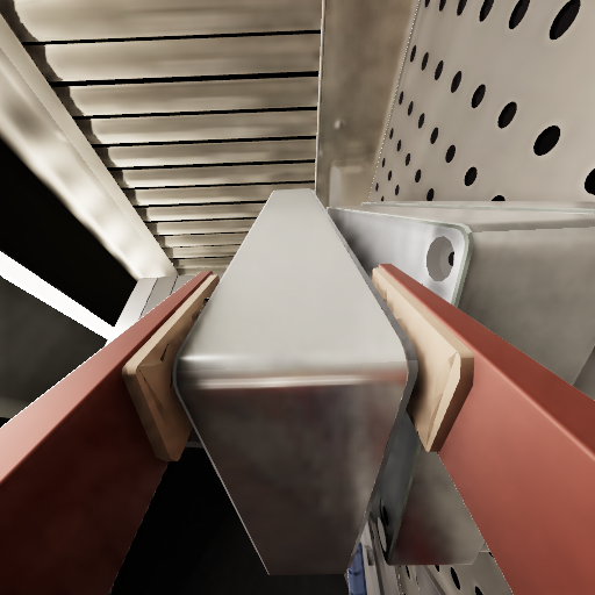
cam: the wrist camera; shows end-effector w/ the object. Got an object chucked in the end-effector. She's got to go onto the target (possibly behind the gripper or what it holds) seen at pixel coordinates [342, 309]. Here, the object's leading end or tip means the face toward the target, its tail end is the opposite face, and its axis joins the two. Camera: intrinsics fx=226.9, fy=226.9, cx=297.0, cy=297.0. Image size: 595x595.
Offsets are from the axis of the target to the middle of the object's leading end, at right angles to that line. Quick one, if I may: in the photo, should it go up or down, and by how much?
Up, 3 mm
